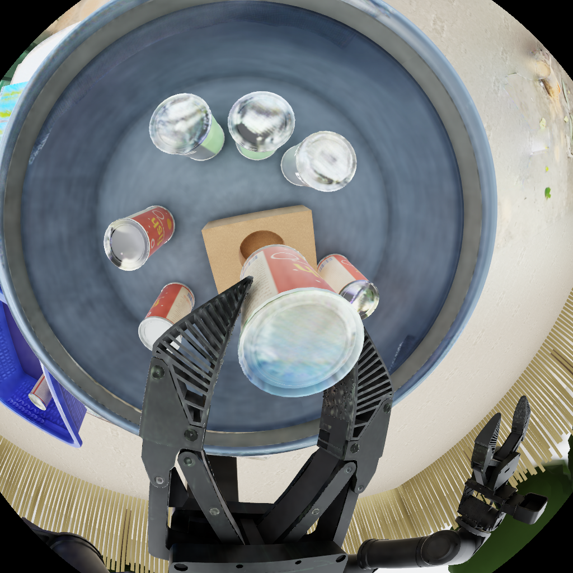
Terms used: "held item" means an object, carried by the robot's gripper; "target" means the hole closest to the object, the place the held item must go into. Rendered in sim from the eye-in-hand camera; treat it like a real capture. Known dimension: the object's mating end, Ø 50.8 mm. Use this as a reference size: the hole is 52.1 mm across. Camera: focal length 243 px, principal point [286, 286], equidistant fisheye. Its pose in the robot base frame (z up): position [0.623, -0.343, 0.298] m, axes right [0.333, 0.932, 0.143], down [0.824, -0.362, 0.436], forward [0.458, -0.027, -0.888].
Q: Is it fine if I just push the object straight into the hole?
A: No. Swing the object's back end 2° to the left and 5° further from the camera, pivoting on its leading end. Move the object 6.2 mm to the left and 9.4 mm further from the camera. Then guide it straight in.
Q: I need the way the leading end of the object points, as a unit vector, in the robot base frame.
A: [0.08, -0.06, -0.99]
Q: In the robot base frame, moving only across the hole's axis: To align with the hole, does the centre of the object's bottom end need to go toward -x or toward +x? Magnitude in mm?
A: +x, 8.2 mm
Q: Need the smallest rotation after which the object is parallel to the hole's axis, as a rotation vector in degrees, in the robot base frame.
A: [3, 5, 0]
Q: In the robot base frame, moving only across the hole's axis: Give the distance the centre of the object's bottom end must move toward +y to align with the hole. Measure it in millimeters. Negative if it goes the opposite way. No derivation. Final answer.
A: -7.7
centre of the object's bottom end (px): [275, 279]
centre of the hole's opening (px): [263, 254]
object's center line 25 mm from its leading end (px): [280, 292]
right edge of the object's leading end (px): [310, 271]
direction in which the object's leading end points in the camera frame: [-0.17, -0.34, 0.92]
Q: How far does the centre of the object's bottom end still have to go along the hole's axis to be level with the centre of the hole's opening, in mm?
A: Hard to tell from this far: probably 66 to 93 mm. A closer look would settle it.
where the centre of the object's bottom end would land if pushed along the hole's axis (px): [267, 244]
